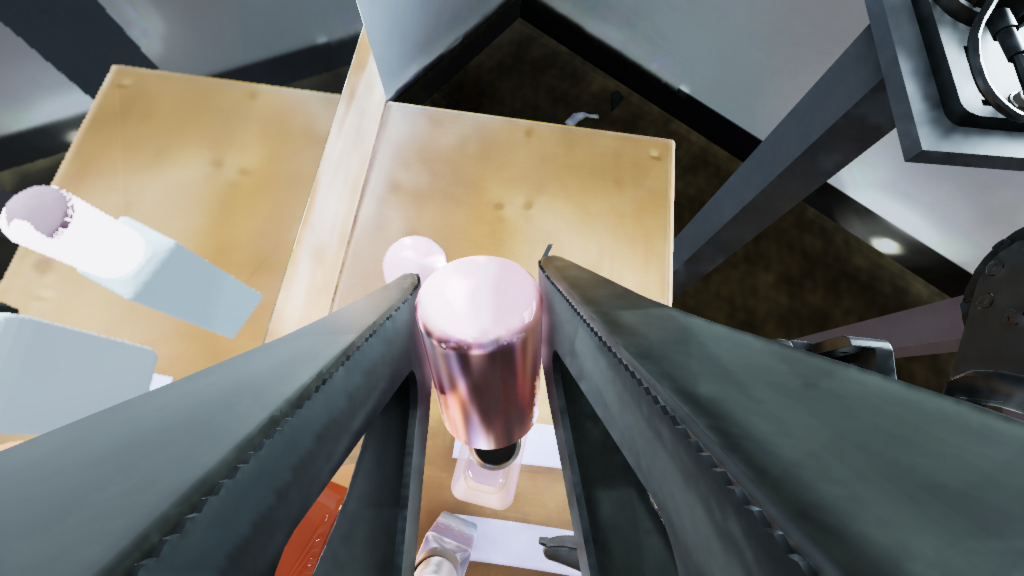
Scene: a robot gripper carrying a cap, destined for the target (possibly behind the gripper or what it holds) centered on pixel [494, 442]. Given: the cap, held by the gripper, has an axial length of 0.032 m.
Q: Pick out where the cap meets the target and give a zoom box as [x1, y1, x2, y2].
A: [260, 170, 640, 550]
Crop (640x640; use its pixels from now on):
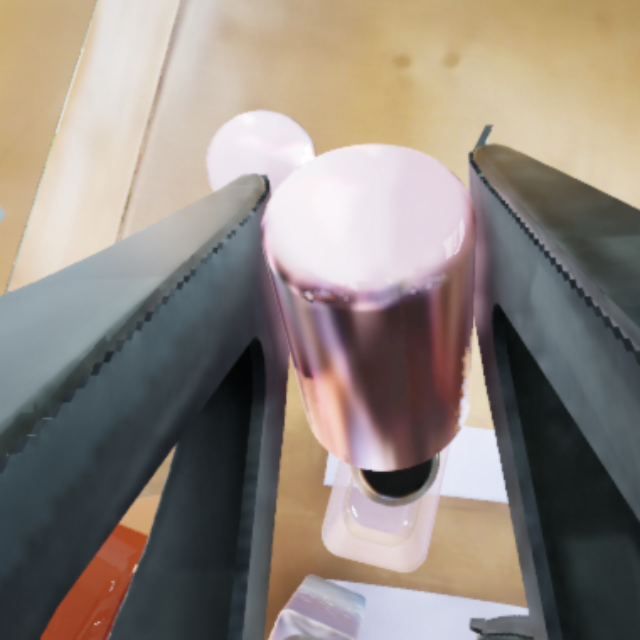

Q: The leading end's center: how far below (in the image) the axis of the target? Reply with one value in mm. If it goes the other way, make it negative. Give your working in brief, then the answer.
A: Leading end at (388, 393), target at (395, 459)
Gap along the axis ≈ 32.0 mm
Pushed straight on, it lands at (388, 409)
Its miss has a component of 49.5 px toward the top of the picture
Scale that way ≈ 6.83 px/mm
Offset = 49.5 / 6.83 = 7.2 mm
Answer: -7.2

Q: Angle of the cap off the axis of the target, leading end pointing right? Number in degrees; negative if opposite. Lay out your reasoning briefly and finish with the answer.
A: Leading end at (388, 393)
30 mm back along its center line: (367, 210)
If it were straight, that would be at (387, 363)
The difference has a component of 23.8 px left
At about 12.14 px/mm, that's 23.8 / 12.14 = 2.0 mm
Its rear end leans asin(2.0 / 30) = 4° that way, so its leading end points right
Answer: 4

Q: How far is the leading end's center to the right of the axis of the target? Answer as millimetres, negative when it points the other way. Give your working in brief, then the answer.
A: Leading end at (388, 393), target at (395, 459)
Gap along the axis ≈ 32.0 mm
Pushed straight on, it lands at (388, 409)
Its miss has a component of 7.5 px left
Scale that way ≈ 6.54 px/mm
Offset = 7.5 / 6.54 = 1.1 mm
Answer: -1.1

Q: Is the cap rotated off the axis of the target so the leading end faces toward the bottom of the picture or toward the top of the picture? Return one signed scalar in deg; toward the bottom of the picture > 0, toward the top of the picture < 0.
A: 27

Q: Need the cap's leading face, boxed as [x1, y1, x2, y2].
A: [305, 325, 470, 472]

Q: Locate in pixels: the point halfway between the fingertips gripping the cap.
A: (375, 209)

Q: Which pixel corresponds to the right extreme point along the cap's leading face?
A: (470, 390)

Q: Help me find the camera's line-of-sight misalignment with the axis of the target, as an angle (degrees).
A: 0°
